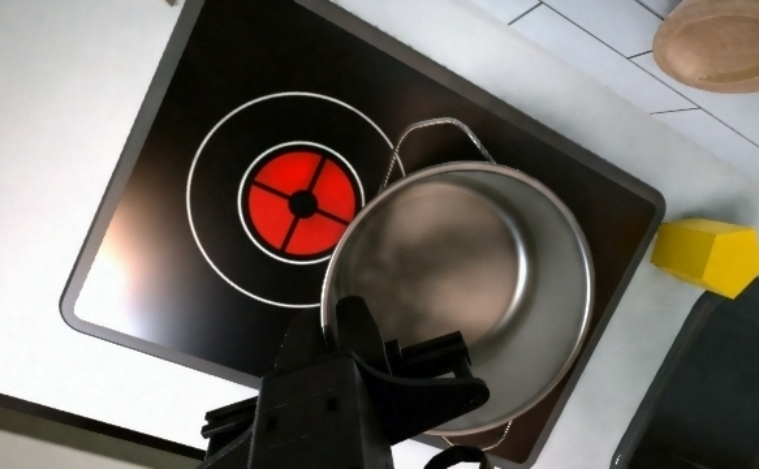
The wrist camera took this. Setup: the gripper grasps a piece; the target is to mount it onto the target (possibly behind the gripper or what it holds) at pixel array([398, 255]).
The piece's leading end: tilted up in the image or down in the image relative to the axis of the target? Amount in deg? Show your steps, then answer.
Leading end at (436, 274)
50 mm back along its center line: (464, 304)
If it were straight, that would be at (466, 305)
The difference has a component of 1.0 px up in the image
At about 2.24 px/mm, that's 1.0 / 2.24 = 0.4 mm
Its rear end leans asin(0.4 / 50) = 0° that way
Answer: 0 deg
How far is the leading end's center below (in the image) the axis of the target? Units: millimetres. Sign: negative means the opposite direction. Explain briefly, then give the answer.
Leading end at (436, 274), target at (398, 255)
Gap along the axis ≈ 3.4 mm
Pushed straight on, it lands at (434, 272)
Its miss has a component of 19.8 px down in the image
Scale that way ≈ 1.82 px/mm
Offset = 19.8 / 1.82 = 10.9 mm
Answer: +10.9
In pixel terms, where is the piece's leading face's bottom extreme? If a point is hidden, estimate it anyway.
(435, 359)
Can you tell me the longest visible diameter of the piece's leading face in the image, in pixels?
181
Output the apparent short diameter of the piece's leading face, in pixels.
170
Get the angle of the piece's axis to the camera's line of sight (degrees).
20
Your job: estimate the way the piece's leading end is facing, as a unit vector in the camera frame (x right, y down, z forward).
[-0.19, -0.17, 0.97]
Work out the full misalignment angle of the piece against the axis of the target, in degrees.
1
